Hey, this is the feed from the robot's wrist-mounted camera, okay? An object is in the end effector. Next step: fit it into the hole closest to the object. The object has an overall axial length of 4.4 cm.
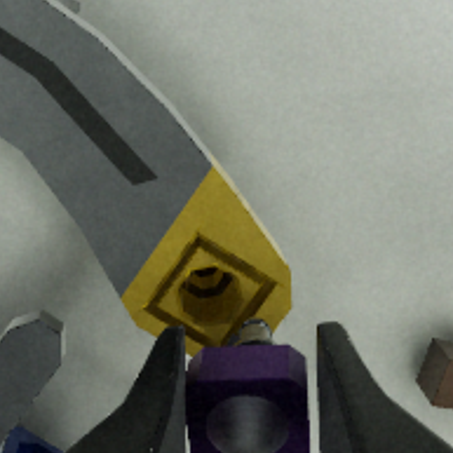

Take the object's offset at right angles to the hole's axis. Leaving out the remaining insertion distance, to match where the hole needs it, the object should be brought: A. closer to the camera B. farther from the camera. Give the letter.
A
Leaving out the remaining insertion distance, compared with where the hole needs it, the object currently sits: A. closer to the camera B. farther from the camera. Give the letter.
B
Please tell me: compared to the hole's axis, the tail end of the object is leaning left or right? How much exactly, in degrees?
left, 10°
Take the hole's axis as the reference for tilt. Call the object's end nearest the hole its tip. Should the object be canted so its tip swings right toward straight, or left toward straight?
Left
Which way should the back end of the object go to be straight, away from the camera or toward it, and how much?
Toward the camera, 7 degrees.
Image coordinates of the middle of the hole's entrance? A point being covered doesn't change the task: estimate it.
[209, 296]
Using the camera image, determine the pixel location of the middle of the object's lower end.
[254, 327]
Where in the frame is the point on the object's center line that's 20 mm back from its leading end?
[250, 382]
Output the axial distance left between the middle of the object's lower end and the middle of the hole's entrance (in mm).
2.2 mm
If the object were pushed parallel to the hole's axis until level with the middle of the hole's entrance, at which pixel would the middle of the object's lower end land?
[253, 323]
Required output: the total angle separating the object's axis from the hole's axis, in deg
12°
